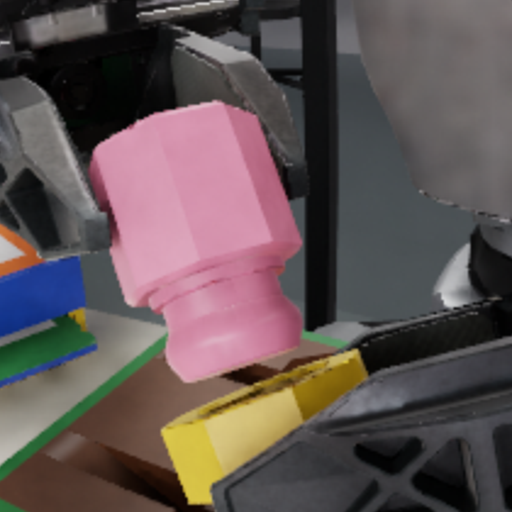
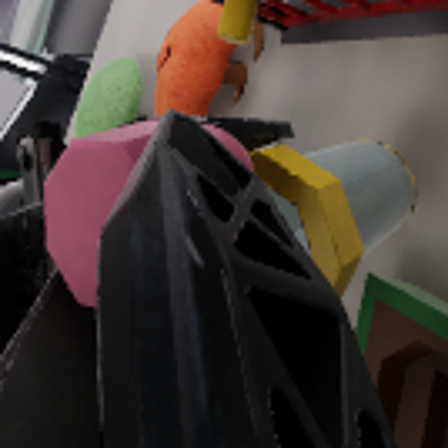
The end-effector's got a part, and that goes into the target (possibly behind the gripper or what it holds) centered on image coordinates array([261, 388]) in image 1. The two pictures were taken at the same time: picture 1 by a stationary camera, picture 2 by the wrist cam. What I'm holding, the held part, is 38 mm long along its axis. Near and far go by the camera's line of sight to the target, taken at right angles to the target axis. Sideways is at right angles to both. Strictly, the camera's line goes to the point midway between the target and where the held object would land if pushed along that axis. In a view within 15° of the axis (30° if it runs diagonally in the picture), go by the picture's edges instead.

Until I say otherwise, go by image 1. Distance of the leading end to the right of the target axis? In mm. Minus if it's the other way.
-1.5

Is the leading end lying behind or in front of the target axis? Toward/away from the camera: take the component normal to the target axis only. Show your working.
Image 1: leading end at (243, 365), target at (261, 388)
Image 2: leading end at (217, 173), target at (255, 241)
Let g be the gap along the axis, d the offset away from image 1's camera, and s the offset to the right in image 1
s ≈ -1.5 mm
In image 1 it looks 4.4 mm out along the axis: 1.0 g + 0.07 d = 4.4
In image 2 it looks -15.0 mm across the axis (down is positive): 1.0 d - 0.03 s = -15.0
Solving: g = 5.5 mm, d = -15.0 mm
Final answer: in front

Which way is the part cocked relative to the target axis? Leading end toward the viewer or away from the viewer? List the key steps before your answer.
Leading end at (243, 365)
30 mm back along its center line: (183, 185)
If it were straight, that would be at (171, 186)
The difference has a component of 2.8 px away from the viewer
At about 1.25 px/mm, that's 2.8 / 1.25 = 2.2 mm
Its tail end leans asin(2.2 / 30) = 4° that way, so its leading end points toward the viewer
Final answer: toward

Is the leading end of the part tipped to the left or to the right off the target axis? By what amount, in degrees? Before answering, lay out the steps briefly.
Leading end at (243, 365)
30 mm back along its center line: (183, 185)
If it were straight, that would be at (171, 186)
The difference has a component of 11.9 px to the right
At about 6.34 px/mm, that's 11.9 / 6.34 = 1.9 mm
Its tail end leans asin(1.9 / 30) = 4° that way, so its leading end points to the left
Final answer: left, 4°
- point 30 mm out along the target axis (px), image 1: (198, 227)
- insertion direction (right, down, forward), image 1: [0.36, 0.93, -0.03]
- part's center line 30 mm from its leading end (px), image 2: (127, 213)
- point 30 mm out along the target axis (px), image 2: (174, 281)
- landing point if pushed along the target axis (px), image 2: (230, 170)
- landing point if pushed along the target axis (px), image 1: (255, 398)
